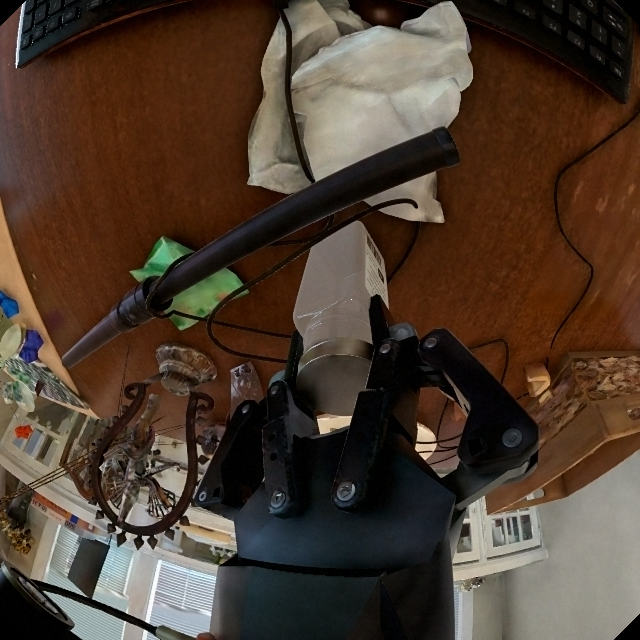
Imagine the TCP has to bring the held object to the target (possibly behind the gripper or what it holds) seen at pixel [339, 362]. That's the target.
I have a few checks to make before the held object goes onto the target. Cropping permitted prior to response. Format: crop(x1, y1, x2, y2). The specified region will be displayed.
crop(270, 270, 440, 440)
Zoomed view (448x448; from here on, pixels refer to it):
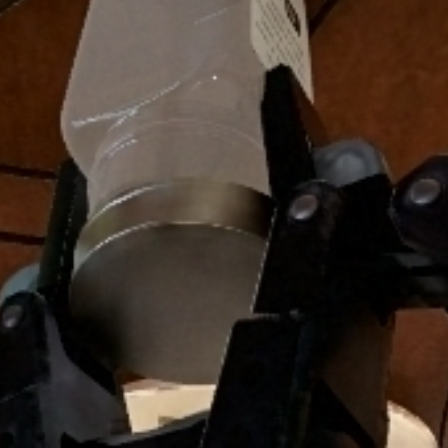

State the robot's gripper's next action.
Tilt the held object's tail end 6° farther from the camera, pivoting on its leading end. Move the held object 2.6 mm left and 2.8 mm closer to the camera. Then slide it straight on.

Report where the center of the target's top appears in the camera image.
(183, 243)

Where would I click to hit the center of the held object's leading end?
(196, 270)

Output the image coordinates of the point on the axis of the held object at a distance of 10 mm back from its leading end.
(192, 311)

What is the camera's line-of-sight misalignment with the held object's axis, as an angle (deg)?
46

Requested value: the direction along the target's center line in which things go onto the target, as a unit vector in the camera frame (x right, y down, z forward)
[0.09, -0.67, 0.73]

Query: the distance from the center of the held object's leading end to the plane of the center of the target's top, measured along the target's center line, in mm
3.9

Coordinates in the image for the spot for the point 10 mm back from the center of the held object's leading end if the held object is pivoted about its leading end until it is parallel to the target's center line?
(193, 315)

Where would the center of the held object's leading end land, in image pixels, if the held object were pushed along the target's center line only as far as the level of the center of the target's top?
(196, 253)
